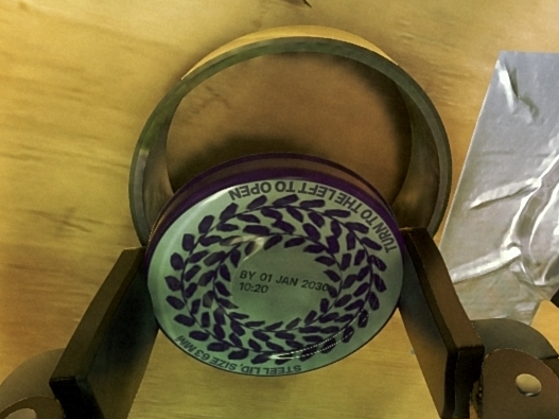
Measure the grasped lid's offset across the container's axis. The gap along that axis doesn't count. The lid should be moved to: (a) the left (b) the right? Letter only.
b
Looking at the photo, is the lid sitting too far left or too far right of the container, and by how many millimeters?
Too far left, 6 mm
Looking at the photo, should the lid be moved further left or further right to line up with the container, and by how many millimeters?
Further right, 6 mm
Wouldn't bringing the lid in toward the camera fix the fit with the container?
Yes
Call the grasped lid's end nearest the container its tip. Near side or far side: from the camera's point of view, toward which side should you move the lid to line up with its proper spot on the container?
Near side
